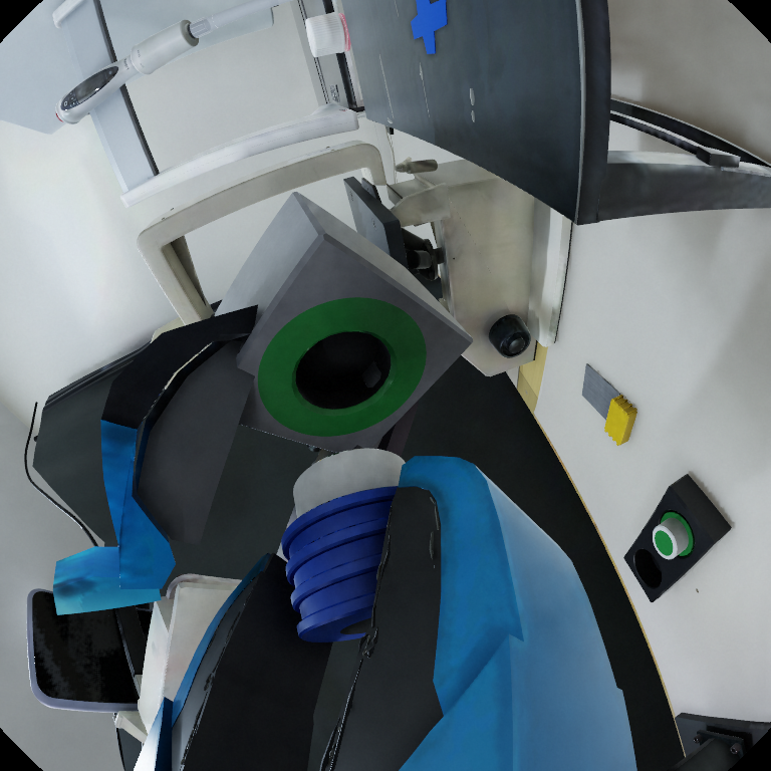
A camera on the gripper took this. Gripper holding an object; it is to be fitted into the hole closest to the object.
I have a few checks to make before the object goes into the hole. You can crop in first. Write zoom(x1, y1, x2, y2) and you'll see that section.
zoom(150, 340, 490, 680)
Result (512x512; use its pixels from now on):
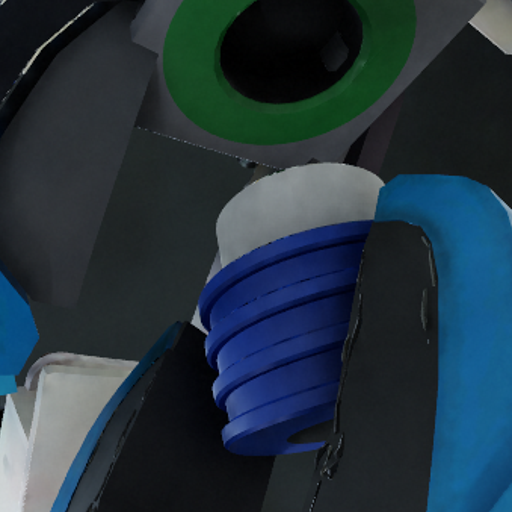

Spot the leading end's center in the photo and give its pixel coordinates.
(302,215)

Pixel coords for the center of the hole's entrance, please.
(294,54)

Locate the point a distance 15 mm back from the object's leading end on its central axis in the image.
(323,287)

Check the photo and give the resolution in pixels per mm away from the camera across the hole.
3.4

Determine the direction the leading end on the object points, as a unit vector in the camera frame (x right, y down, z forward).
[-0.28, -0.66, 0.70]

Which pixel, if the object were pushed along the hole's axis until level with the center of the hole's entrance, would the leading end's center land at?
(259,86)

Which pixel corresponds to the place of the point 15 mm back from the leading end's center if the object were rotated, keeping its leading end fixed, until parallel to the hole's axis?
(328,285)

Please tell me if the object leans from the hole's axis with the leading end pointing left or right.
Right

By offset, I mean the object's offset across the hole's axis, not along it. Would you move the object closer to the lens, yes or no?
Yes

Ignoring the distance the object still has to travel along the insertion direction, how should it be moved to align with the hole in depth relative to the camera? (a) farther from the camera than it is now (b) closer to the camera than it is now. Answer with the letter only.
b

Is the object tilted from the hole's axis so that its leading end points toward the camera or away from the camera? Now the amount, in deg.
Toward, 0.5°
